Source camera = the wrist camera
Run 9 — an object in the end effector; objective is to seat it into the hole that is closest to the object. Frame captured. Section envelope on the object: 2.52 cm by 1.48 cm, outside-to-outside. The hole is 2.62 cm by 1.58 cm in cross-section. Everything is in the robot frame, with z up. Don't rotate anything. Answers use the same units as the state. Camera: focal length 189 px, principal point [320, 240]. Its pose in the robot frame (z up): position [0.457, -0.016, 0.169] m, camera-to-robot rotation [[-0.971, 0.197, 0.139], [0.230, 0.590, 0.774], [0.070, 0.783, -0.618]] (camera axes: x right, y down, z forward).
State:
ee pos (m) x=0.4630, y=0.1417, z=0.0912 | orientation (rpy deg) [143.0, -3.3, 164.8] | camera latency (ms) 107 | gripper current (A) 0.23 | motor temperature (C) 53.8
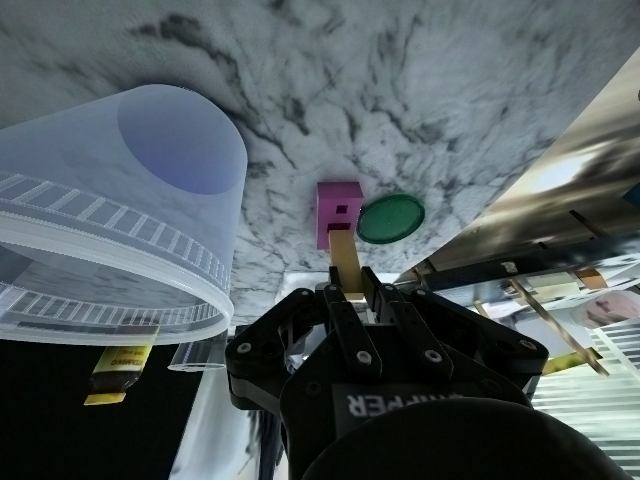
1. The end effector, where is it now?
x=0.4630, y=0.1417, z=0.0912
